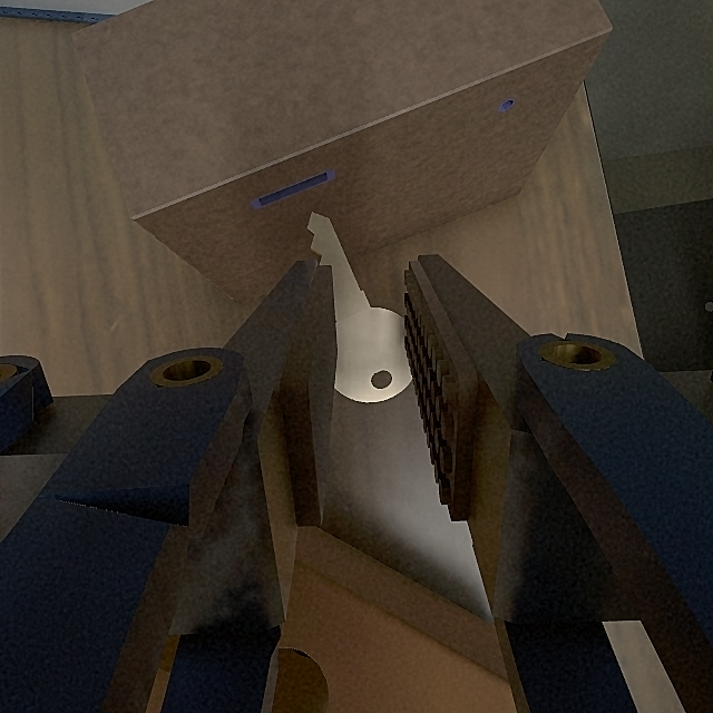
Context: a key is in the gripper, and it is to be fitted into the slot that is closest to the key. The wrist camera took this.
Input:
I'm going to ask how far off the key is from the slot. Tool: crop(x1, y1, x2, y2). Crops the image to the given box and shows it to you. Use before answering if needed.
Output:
crop(130, 100, 480, 450)
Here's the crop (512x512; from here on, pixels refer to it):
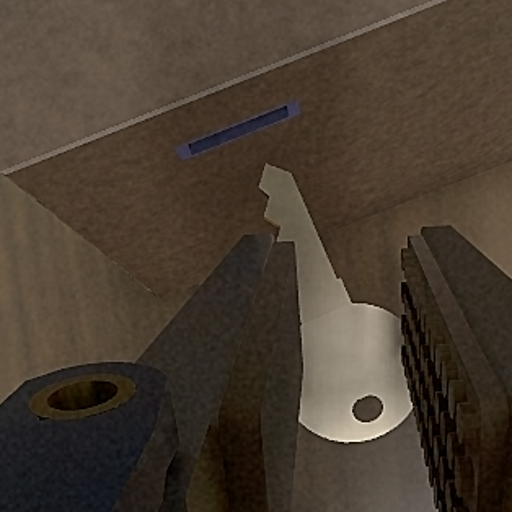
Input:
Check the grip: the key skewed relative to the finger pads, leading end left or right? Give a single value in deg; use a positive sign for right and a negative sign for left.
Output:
-20
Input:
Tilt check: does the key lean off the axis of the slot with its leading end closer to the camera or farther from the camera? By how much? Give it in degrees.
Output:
6° closer
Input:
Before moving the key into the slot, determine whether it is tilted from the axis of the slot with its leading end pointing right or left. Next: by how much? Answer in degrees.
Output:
1° left
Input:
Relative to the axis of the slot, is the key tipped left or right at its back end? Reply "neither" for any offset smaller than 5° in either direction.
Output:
neither
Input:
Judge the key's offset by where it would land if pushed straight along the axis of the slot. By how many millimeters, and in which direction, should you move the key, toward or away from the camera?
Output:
2.8 mm toward the camera
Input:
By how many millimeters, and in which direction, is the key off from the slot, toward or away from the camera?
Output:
2.8 mm away from the camera
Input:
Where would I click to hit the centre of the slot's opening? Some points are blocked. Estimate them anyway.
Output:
x=238, y=130
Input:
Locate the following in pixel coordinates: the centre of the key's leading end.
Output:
x=267, y=165
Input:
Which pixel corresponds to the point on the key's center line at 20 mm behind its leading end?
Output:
x=315, y=282
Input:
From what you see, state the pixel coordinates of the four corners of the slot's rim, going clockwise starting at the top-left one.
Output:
x=186, y=145, x=286, y=105, x=289, y=116, x=192, y=155
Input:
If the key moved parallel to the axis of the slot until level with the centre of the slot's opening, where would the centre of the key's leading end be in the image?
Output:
x=255, y=133
